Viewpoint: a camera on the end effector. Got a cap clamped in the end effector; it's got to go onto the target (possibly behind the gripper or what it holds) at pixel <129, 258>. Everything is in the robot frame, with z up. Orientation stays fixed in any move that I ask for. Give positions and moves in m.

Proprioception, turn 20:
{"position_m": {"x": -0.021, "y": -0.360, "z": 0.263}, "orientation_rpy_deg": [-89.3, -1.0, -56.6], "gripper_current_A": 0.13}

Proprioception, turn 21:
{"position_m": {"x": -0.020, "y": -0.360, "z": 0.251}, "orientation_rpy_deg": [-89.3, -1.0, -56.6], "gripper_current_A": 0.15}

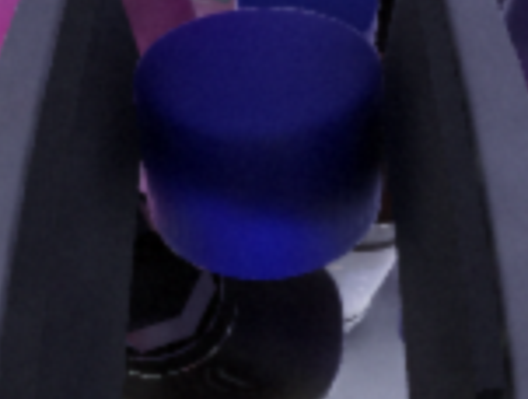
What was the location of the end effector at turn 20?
{"x": -0.021, "y": -0.360, "z": 0.263}

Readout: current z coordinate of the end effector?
0.251 m

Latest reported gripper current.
0.15 A

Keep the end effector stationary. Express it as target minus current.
{"x": 0.000, "y": 0.000, "z": 0.000}
